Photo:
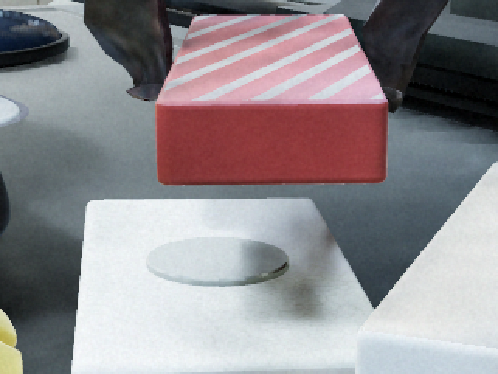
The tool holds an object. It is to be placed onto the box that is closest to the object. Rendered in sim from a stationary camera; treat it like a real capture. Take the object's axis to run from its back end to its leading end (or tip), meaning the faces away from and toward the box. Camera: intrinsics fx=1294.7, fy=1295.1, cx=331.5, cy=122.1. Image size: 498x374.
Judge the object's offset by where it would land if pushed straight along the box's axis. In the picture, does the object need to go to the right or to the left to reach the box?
It needs to go to the left.
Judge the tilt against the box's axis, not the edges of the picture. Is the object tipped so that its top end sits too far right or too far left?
left
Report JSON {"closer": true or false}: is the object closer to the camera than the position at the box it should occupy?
{"closer": false}
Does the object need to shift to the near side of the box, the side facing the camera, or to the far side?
near
